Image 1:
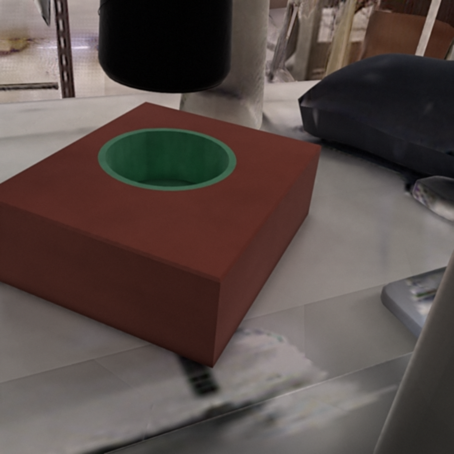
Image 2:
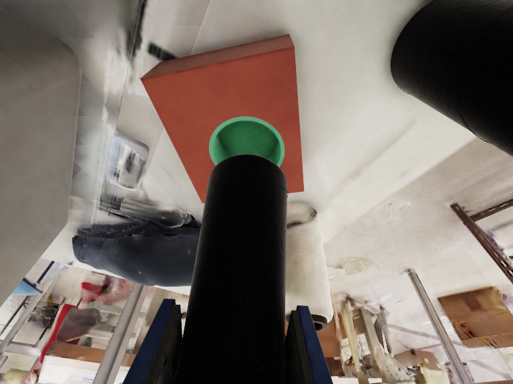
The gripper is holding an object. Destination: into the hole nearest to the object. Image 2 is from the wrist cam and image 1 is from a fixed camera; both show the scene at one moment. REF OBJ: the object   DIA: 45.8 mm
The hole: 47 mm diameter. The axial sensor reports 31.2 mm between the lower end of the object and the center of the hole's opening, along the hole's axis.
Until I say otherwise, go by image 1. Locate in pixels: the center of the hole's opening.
(167, 155)

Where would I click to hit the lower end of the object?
(165, 73)

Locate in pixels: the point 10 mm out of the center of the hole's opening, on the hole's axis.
(168, 131)

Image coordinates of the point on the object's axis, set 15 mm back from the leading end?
(166, 29)

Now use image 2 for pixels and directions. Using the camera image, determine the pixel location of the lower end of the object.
(248, 182)

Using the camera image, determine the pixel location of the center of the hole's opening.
(247, 152)

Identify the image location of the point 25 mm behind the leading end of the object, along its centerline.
(245, 214)

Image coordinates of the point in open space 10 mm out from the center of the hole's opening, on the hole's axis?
(246, 160)

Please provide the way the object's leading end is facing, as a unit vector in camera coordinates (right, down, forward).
[0.04, -0.69, 0.72]

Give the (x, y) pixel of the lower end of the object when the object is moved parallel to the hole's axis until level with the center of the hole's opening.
(250, 153)

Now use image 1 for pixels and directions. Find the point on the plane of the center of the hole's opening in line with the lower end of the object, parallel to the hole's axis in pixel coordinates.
(164, 153)

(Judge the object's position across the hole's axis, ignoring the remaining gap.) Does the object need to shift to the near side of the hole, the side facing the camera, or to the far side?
near

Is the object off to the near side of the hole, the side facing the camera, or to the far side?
far

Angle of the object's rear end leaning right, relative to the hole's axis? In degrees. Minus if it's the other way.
1.0

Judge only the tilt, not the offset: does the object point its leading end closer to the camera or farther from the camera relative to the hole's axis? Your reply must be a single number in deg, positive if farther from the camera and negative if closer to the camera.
-0.1

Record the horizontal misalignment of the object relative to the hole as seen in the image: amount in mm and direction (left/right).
1.4 mm left

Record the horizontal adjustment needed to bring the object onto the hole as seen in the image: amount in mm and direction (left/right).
1.4 mm right

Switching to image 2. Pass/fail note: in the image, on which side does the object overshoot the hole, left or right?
Right

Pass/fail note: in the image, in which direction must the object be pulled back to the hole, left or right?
Left

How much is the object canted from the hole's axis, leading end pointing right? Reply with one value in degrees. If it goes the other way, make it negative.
0.6
